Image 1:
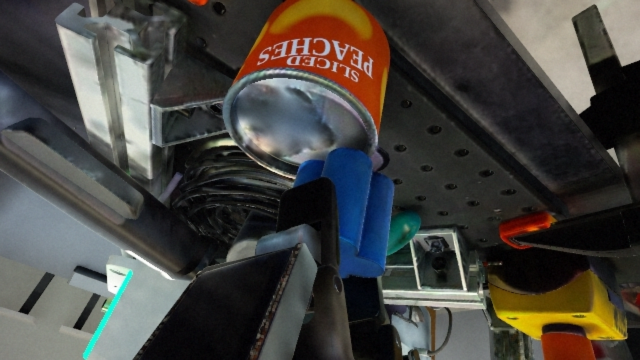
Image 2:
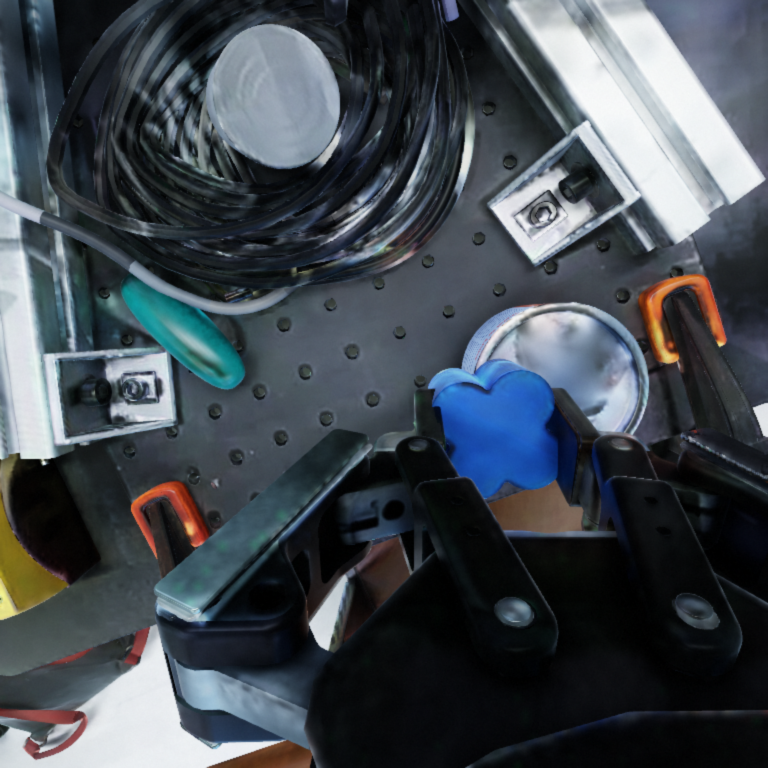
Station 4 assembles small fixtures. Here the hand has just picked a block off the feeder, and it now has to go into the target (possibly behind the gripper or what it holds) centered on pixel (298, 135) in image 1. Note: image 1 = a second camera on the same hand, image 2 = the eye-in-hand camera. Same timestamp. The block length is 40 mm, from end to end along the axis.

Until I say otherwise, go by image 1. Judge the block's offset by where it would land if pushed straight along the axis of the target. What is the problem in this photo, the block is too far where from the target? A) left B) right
B

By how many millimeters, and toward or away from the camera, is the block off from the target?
17.9 mm away from the camera.

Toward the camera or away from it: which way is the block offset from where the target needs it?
Away

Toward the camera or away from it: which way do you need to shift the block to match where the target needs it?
Toward
